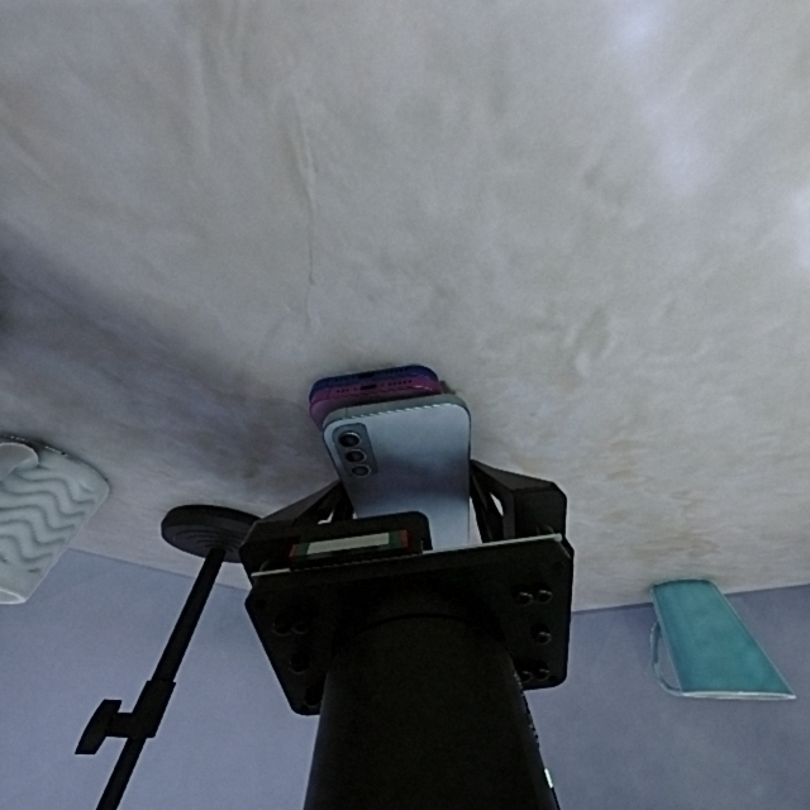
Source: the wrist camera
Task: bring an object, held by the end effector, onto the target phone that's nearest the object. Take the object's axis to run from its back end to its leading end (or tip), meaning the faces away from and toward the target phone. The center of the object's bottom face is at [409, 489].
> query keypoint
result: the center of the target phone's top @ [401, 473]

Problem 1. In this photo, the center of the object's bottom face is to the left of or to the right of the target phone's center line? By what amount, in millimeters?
Right, 5.7 mm
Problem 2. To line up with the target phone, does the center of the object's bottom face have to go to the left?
Yes
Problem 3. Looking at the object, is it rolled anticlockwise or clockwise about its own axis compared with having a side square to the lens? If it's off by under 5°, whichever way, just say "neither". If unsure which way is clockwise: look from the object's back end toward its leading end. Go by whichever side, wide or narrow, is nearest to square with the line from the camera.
neither
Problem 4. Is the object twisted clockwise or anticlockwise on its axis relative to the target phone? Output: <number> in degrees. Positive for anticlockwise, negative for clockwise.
-6
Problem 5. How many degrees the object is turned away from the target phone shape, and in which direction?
6° clockwise
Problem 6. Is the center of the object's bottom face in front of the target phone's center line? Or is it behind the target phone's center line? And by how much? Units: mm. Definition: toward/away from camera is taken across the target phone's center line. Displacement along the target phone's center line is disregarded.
In front, 1.0 mm
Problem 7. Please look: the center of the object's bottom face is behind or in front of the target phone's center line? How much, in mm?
In front, 1.0 mm
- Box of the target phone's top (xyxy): [299, 382, 467, 523]
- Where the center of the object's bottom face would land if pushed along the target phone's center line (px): [410, 473]
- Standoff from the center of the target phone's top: 11.7 mm
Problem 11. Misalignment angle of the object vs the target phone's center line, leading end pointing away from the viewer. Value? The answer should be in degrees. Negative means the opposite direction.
6
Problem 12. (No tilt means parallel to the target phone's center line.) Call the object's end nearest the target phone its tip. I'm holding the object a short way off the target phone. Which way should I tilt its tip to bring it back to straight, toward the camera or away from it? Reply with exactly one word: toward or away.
toward
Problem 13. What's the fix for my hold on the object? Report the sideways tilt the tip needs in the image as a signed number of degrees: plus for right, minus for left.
6°
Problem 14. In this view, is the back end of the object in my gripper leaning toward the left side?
No
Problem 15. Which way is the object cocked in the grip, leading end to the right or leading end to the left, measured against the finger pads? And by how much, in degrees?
0°
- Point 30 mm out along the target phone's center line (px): [399, 518]
